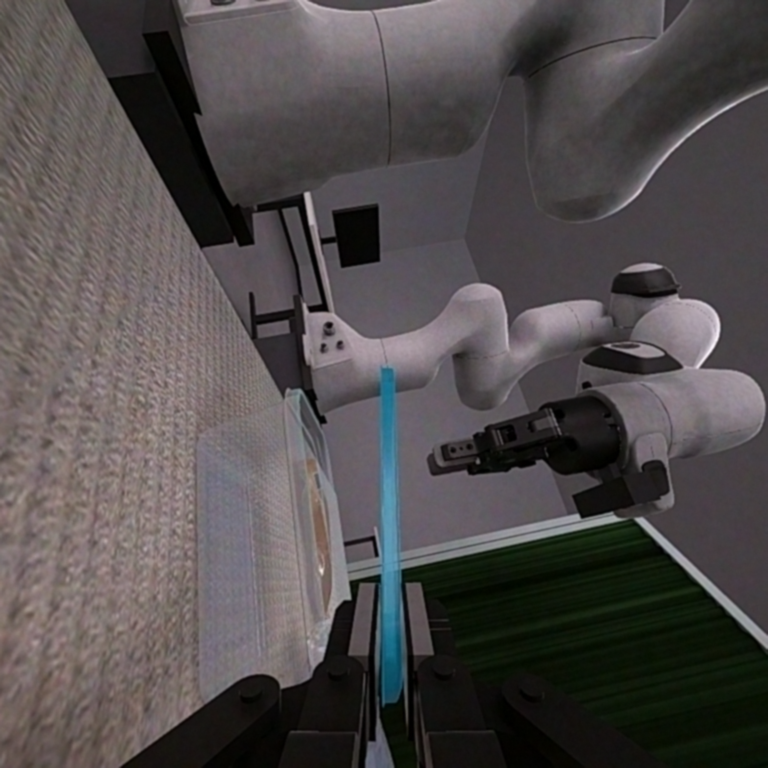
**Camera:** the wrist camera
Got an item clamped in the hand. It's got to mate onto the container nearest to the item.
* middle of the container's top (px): (330, 535)
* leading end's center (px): (381, 524)
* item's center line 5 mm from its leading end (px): (391, 524)
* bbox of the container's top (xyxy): [298, 391, 357, 715]
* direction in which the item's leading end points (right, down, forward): [-1.00, 0.01, 0.00]
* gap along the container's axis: 28 mm
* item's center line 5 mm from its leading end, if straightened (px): (391, 522)
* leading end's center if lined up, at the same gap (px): (381, 524)
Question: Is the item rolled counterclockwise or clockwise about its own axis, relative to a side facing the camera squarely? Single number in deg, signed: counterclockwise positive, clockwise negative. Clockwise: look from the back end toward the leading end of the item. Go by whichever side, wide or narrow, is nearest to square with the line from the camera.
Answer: -22
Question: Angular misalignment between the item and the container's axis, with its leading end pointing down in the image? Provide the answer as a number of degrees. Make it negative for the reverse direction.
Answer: -11
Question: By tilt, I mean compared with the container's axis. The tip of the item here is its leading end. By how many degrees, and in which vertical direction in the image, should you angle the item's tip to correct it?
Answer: 11° down
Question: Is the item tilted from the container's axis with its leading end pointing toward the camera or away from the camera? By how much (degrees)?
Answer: 0°
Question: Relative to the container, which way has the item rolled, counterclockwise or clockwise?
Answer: clockwise
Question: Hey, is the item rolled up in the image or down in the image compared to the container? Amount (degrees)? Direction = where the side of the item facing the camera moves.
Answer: up, 17°
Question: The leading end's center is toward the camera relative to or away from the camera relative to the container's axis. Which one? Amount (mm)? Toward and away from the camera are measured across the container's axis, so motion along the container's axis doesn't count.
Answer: Unclear from this view: probably between 21 mm toward and 2 mm toward. I'd look again from closer, or from another side.
